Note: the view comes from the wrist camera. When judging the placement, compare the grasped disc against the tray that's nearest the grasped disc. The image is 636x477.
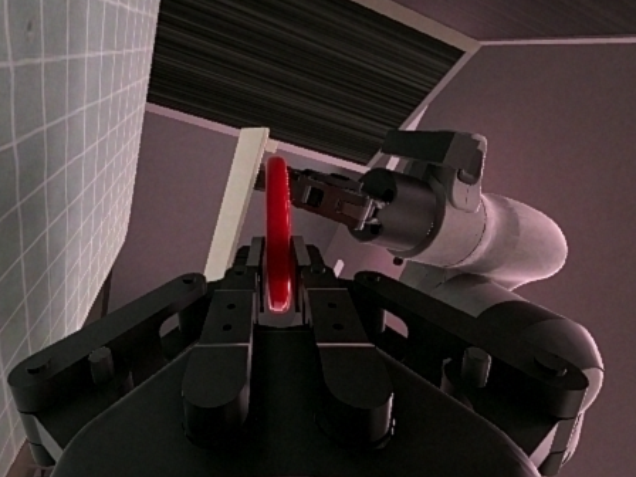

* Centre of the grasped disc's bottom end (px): [268, 233]
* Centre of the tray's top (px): [228, 225]
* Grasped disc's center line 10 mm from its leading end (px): [283, 233]
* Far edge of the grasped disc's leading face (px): [269, 229]
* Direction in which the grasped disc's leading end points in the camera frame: [-1.00, 0.02, 0.05]
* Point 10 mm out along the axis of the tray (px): [241, 228]
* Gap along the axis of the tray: 21.5 mm
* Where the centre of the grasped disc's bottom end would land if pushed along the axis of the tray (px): [236, 226]

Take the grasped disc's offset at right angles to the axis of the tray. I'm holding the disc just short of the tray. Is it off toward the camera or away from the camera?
It's off toward the camera.

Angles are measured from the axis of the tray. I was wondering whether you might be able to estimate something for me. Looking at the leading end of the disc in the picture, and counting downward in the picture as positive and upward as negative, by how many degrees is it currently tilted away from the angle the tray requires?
+13°

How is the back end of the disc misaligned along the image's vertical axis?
Tilted up

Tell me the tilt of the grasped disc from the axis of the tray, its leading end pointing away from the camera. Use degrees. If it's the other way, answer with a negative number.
+18
